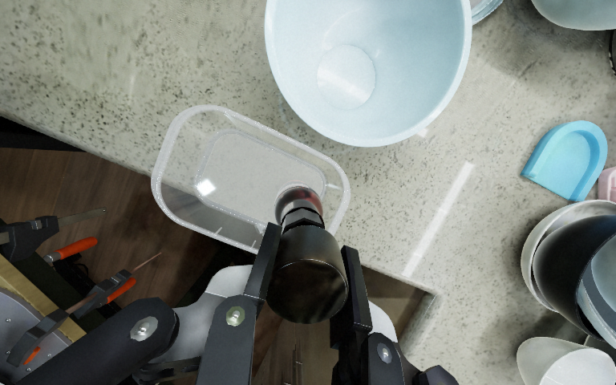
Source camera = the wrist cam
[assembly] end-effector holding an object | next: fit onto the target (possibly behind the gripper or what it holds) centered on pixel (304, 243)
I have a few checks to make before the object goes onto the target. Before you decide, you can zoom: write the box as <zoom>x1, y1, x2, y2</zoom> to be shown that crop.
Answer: <zoom>230, 190, 360, 320</zoom>
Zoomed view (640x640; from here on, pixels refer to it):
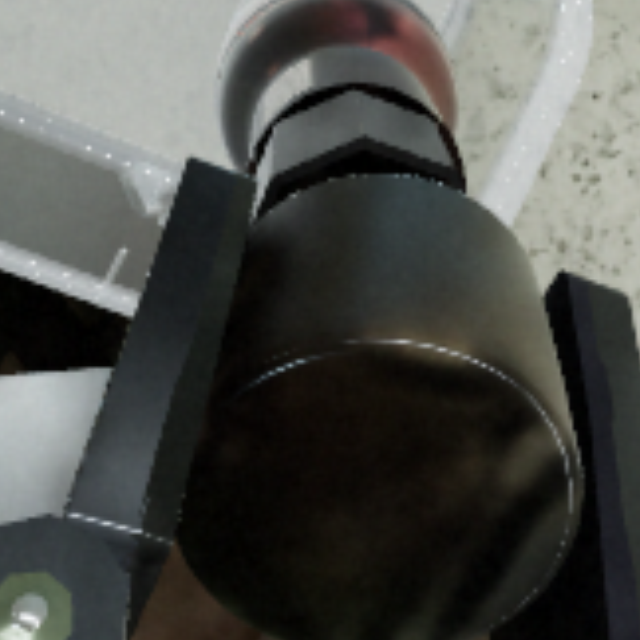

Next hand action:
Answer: Tilt the object's rear end 6° to the right and 10° toward the viewer, pivoting on its leading end. Shift the object 3 mm toward the viewer. Then guide it straight on.
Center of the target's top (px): [366, 261]
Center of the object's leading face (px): [378, 315]
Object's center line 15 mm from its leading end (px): [377, 420]
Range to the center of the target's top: 10.8 cm
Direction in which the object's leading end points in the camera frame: [0.00, -0.33, 0.95]
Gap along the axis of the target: 7 mm
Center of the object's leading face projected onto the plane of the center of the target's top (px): [373, 287]
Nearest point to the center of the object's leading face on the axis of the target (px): [370, 288]
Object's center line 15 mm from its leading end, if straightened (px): [391, 393]
